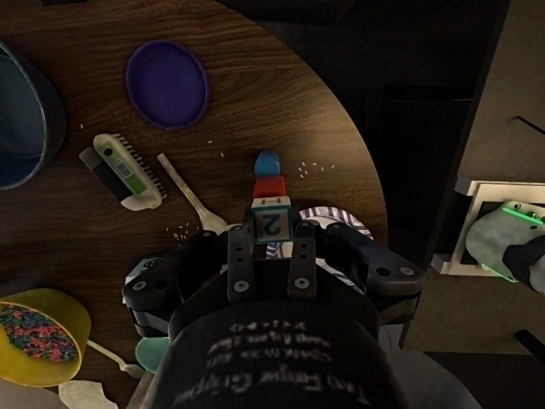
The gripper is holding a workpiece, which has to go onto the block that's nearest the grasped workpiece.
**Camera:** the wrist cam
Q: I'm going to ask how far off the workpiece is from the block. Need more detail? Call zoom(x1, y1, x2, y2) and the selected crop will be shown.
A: zoom(220, 170, 320, 270)
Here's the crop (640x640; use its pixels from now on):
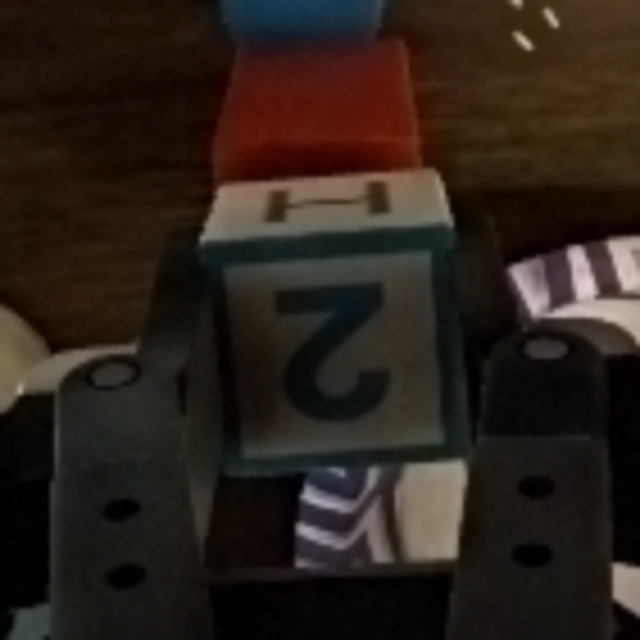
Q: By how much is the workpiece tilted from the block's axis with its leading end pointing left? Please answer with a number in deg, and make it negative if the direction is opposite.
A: 0
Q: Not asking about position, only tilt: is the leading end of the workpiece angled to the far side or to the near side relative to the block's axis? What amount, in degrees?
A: Far side, 6°
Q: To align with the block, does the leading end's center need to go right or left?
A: Left
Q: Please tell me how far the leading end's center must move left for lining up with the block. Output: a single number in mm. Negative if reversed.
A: 2
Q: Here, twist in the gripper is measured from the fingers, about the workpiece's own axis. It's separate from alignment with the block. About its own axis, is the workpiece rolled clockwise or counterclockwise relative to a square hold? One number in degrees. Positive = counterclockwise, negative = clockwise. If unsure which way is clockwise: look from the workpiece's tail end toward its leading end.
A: 1
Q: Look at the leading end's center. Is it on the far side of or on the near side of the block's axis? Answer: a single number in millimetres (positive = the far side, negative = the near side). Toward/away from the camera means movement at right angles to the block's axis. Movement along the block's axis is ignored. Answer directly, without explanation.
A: 3
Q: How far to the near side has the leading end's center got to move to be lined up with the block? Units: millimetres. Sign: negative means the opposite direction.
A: 3
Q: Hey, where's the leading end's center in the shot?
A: (336, 280)
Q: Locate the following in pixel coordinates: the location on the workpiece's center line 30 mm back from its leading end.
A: (335, 353)
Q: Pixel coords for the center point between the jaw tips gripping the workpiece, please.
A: (334, 286)
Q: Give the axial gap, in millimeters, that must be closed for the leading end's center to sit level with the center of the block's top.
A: 9 mm
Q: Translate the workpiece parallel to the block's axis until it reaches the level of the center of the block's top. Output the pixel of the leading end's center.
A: (337, 256)
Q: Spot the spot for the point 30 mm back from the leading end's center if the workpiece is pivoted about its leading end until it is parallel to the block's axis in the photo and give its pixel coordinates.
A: (335, 376)
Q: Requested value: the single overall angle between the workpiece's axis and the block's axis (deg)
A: 6°
